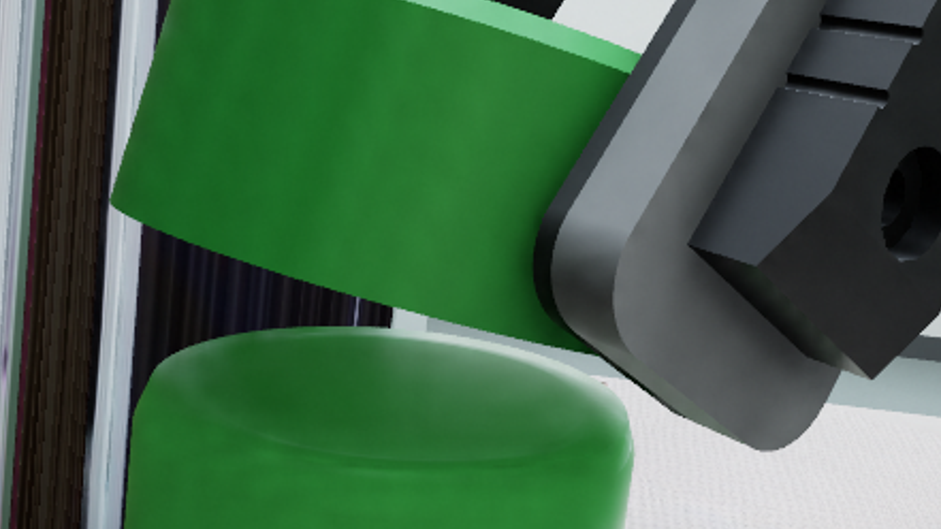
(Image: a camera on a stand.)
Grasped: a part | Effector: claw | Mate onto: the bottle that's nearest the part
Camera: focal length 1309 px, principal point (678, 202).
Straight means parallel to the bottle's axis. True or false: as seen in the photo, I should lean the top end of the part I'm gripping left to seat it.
True

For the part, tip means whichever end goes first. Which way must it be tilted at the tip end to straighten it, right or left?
right

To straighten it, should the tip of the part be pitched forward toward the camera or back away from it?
The tip should be pitched back away from the camera.

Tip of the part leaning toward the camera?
Yes

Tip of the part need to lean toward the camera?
No
